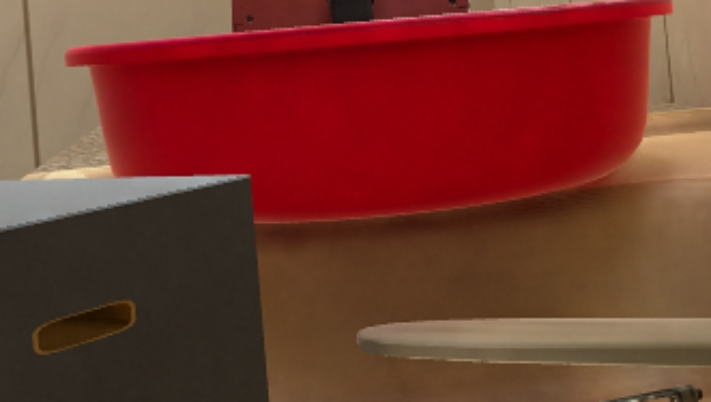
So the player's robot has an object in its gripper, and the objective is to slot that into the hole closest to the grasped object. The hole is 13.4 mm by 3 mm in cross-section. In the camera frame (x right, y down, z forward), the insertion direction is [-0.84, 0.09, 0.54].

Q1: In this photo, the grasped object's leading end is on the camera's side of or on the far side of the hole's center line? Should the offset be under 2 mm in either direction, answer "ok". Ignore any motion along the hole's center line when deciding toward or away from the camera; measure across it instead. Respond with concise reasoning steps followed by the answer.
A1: Leading end at (361, 337), hole at (86, 326)
Gap along the axis ≈ 31.9 mm
Pushed straight in, it lands at (123, 325)
Its miss has a component of 36.7 px away from the camera
Scale that way ≈ 6.72 px/mm
Offset = 36.7 / 6.72 = 5.5 mm
Final answer: Far side
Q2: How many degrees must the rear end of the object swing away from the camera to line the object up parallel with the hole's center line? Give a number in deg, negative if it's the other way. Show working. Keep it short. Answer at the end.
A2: If it were straight, the object would be seen about 54° from end-on
It's seen about 57° from end-on
Its rear end leans 57 - 54 = 3° away from the camera, so its leading end points towards the camera
Final answer: -3
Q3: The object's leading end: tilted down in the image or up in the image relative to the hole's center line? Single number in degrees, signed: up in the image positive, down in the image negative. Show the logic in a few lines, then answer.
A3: Leading end at (361, 337)
30 mm back along its center line: (649, 341)
If it were straight, that would be at (642, 351)
The difference has a component of 10.4 px up in the image
At about 11.83 px/mm, that's 10.4 / 11.83 = 0.9 mm
Its rear end leans asin(0.9 / 30) = 2° that way, so its leading end points down in the image
Final answer: -2
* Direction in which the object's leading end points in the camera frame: [-0.87, 0.11, 0.49]
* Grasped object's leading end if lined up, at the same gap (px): (327, 338)
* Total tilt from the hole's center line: 3 deg
